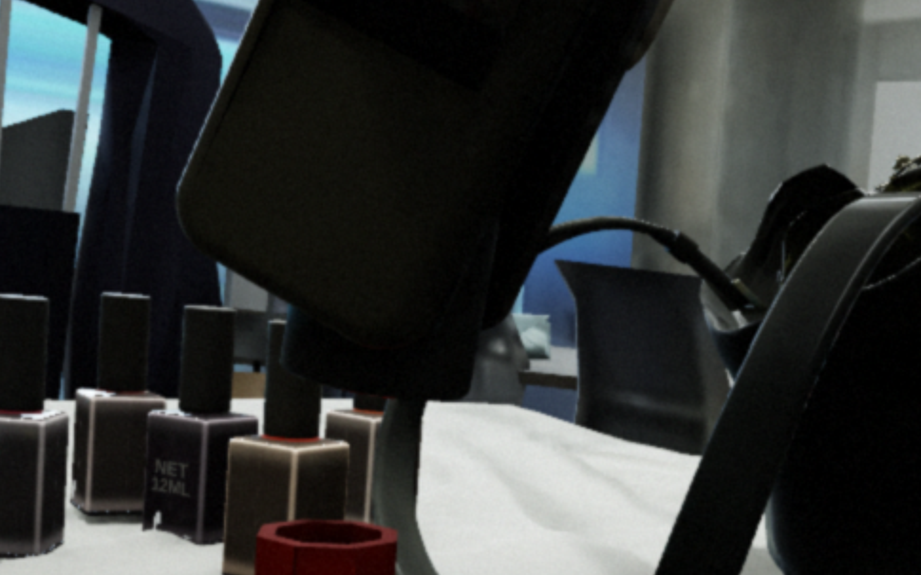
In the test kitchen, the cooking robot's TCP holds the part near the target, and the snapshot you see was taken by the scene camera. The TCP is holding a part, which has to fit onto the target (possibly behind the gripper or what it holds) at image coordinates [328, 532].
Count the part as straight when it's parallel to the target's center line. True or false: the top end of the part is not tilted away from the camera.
True
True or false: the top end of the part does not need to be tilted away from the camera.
False
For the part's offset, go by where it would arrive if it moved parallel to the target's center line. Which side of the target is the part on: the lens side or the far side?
the far side
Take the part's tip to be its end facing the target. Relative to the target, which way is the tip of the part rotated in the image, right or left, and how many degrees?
Left, 5.1 degrees
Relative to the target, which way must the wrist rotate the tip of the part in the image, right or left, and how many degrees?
Right, 5.1 degrees
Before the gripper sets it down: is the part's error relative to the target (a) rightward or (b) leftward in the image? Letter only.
a
